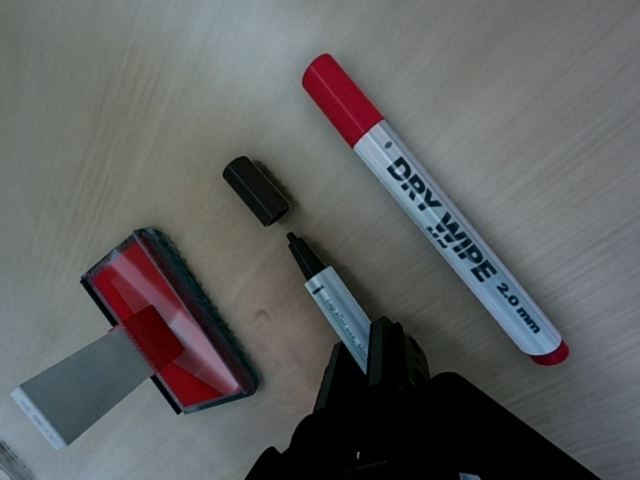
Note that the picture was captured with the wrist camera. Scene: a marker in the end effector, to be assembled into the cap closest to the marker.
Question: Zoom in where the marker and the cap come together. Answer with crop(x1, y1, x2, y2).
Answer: crop(240, 190, 360, 310)
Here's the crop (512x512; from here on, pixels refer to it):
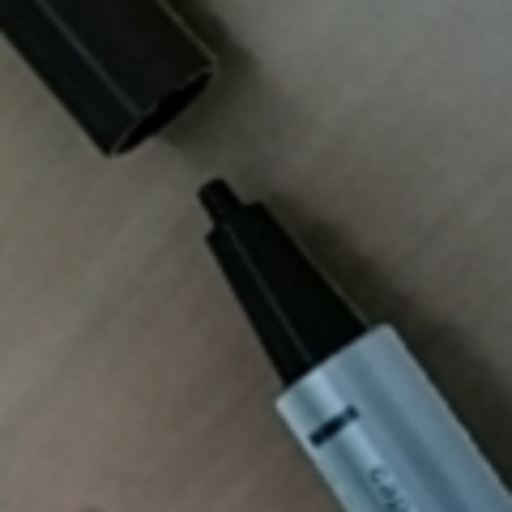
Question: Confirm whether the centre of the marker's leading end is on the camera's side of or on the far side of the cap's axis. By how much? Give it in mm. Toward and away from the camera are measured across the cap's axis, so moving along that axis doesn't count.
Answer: Hard to tell from this view: somewhere between 7.0 mm to the camera's side and 7.0 mm to the far side. A closer look or another angle would help.
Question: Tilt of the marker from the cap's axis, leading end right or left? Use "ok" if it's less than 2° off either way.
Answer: Right
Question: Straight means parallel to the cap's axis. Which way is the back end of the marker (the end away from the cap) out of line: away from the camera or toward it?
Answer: Toward it
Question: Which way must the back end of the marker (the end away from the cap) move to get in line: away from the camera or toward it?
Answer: Away from the camera
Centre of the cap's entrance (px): (164,112)
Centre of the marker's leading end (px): (209,186)
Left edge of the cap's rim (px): (116,154)
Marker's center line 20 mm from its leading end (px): (307,327)
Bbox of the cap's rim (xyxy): [115, 70, 212, 154]
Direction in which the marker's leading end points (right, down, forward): [-0.57, -0.80, 0.18]
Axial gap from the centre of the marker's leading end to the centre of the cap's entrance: 9.3 mm
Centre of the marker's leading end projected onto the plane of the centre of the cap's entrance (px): (155,125)
